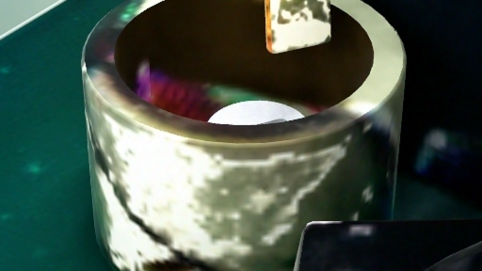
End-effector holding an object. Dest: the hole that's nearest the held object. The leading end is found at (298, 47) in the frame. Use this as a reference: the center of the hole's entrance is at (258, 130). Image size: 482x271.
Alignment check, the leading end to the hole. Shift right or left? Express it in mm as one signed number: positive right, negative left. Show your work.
Leading end at (298, 47), hole at (258, 130)
Gap along the axis ≈ 31.3 mm
Pushed straight in, it lands at (296, 134)
Its miss has a component of 37.7 px right
Scale that way ≈ 3.3 px/mm
Offset = 37.7 / 3.3 = 11.4 mm
Answer: -11.4
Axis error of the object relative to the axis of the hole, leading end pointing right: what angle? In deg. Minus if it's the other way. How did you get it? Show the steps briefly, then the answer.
Leading end at (298, 47)
10 mm back along its center line: (298, 15)
If it were straight, that would be at (299, 17)
The difference has a component of 1.7 px left
At about 3.51 px/mm, that's 1.7 / 3.51 = 0.5 mm
Its back end leans asin(0.5 / 10) = 3° that way, so its leading end points right
Answer: 3
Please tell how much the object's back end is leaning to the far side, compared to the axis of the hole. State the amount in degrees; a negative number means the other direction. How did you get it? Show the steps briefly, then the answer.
Leading end at (298, 47)
10 mm back along its center line: (298, 15)
If it were straight, that would be at (299, 17)
The difference has a component of 2.4 px to the far side
At about 1.8 px/mm, that's 2.4 / 1.8 = 1.3 mm
Its back end leans asin(1.3 / 10) = 7° that way, so its leading end points to the near side
Answer: 7
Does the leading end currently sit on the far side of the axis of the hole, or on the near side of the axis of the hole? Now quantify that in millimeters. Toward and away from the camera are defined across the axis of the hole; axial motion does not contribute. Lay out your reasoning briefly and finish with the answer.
Leading end at (298, 47), hole at (258, 130)
Gap along the axis ≈ 31.3 mm
Pushed straight in, it lands at (296, 134)
Its miss has a component of 3.7 px to the near side
Scale that way ≈ 1.92 px/mm
Offset = 3.7 / 1.92 = 1.9 mm
Answer: near side, 1.9 mm
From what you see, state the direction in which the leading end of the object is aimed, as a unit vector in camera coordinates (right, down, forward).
[0.04, 0.88, 0.47]
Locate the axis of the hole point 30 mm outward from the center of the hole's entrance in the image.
(259, 46)
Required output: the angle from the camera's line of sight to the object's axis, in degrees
66°
